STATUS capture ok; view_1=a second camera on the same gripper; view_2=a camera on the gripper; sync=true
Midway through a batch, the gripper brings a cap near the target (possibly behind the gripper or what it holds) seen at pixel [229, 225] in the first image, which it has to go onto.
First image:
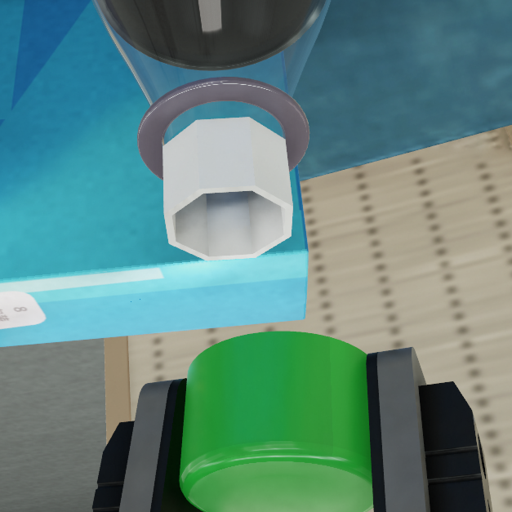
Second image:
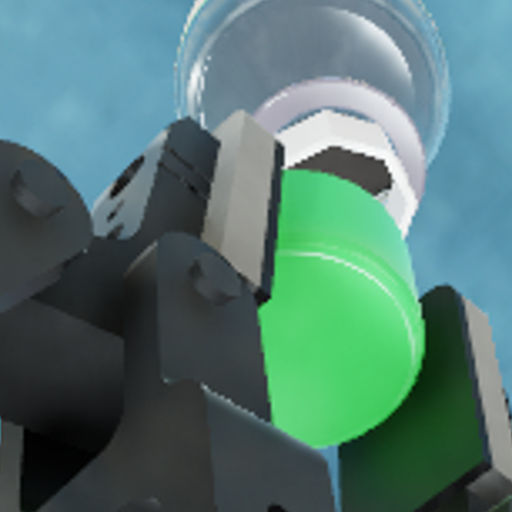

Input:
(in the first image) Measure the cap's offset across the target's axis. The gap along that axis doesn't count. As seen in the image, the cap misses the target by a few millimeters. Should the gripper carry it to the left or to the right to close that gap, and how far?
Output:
To the left, 7.1 mm
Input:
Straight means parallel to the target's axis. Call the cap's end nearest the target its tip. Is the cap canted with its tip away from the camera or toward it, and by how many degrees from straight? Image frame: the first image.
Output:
Tip away from the camera, 4°
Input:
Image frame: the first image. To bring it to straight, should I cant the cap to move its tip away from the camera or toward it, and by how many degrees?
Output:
Tip toward the camera, 4°
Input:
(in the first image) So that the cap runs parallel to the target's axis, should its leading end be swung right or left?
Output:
left
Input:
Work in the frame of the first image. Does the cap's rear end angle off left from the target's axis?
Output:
yes
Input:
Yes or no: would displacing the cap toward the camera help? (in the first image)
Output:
No
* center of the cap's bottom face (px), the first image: [283, 381]
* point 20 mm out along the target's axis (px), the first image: [235, 319]
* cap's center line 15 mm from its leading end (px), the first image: [283, 471]
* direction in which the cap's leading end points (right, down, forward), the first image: [0.03, -0.82, 0.57]
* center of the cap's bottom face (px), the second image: [294, 275]
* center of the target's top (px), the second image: [338, 211]
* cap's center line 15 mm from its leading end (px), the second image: [296, 336]
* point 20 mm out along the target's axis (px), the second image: [348, 257]
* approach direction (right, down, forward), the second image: [-0.11, -0.41, 0.91]
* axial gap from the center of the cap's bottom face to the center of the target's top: 34.7 mm
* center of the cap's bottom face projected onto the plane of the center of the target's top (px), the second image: [286, 191]
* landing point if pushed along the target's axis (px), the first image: [266, 205]
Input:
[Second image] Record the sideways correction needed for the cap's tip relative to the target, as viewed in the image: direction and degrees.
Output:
Left, 2°
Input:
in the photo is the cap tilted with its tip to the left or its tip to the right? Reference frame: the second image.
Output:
right
